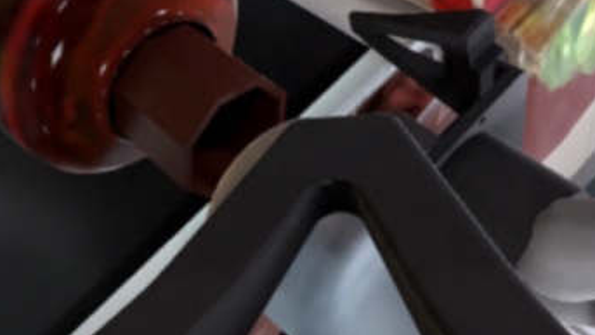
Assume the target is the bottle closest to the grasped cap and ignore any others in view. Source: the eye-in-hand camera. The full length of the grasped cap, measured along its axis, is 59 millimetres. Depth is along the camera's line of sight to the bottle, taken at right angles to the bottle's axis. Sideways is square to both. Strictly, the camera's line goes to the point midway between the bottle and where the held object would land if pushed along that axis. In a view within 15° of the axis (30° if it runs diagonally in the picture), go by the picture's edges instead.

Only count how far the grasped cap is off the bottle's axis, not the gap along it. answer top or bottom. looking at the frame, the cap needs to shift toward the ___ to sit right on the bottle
top
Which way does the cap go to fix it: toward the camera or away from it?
Toward the camera, 2.2 mm.
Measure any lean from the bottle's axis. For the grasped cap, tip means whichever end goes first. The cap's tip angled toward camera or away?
away
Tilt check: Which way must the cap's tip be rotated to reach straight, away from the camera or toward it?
The tip must be rotated 9° toward the camera.
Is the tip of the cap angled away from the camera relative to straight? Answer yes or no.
yes
